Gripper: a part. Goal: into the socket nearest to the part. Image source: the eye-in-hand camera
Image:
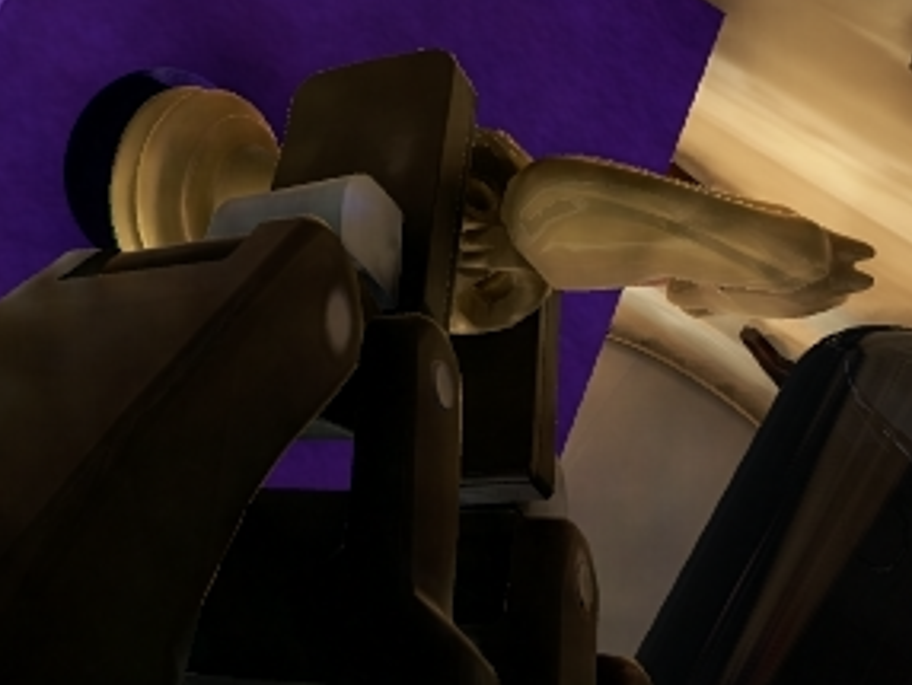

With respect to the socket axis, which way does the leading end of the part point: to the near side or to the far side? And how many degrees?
near side, 26°

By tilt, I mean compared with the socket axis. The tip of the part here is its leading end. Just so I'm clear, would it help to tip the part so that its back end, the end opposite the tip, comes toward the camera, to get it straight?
Yes

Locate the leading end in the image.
x=181, y=191

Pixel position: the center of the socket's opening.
x=162, y=170

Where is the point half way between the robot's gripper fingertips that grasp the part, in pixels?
x=434, y=153

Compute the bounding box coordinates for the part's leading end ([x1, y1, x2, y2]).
[105, 86, 249, 299]

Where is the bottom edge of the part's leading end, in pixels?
x=171, y=300

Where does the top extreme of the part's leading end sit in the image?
x=191, y=86

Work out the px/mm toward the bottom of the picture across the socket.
6.5

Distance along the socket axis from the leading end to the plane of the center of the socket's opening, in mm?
8.8 mm

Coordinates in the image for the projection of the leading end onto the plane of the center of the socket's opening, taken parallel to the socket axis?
x=161, y=188

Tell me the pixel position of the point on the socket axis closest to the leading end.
x=183, y=172
